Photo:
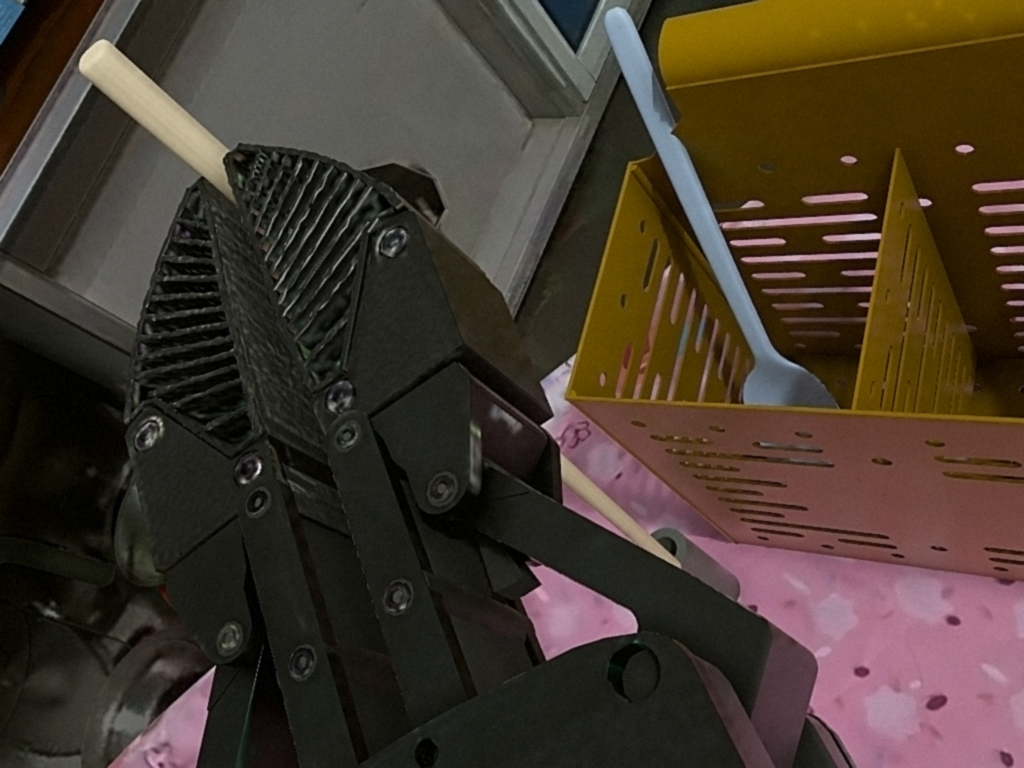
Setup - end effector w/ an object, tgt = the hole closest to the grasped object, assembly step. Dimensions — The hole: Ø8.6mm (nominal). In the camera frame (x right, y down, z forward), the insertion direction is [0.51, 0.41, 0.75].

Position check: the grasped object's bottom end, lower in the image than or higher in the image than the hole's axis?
Lower
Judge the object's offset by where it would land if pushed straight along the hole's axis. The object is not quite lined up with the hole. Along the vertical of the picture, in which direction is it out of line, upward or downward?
Downward
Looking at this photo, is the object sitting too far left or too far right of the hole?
It's sitting too far right.
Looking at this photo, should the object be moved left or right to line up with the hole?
It should be moved left.
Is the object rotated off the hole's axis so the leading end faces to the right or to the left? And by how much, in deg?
Right, 2 degrees
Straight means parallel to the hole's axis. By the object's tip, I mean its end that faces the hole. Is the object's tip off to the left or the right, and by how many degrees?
The right, 2°
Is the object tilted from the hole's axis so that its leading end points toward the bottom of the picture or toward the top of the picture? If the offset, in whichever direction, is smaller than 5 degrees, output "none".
Down
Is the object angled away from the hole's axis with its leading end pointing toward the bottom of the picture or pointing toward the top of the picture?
Down
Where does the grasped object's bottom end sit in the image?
(676, 568)
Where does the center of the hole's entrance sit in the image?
(664, 549)
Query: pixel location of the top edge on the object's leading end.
(675, 562)
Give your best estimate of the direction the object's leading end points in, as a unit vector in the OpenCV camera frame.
[0.55, 0.51, 0.67]
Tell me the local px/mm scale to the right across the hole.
2.9
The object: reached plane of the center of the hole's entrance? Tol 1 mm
Yes
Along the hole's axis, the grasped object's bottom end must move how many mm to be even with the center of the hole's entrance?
0 mm
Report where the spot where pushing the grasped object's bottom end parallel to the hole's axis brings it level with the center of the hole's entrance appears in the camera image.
(676, 569)
